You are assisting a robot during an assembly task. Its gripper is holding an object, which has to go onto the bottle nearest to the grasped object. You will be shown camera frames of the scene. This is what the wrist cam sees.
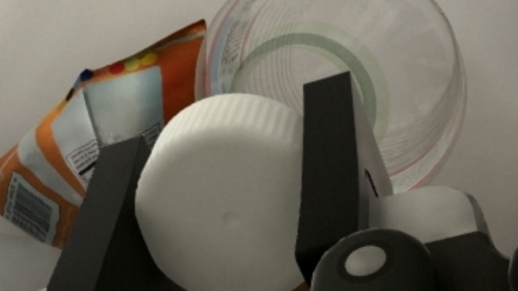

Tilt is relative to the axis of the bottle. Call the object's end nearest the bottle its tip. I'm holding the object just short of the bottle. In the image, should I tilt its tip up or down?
Down

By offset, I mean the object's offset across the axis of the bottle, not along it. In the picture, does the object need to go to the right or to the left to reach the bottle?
It needs to go to the right.

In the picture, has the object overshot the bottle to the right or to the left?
It has overshot to the left.

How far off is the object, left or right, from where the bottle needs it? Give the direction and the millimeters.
2.5 mm left

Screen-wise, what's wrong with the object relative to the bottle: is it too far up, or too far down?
It's too far down on the screen.

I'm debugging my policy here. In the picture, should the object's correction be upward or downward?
Upward

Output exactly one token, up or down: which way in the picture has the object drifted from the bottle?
down

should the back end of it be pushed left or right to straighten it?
left
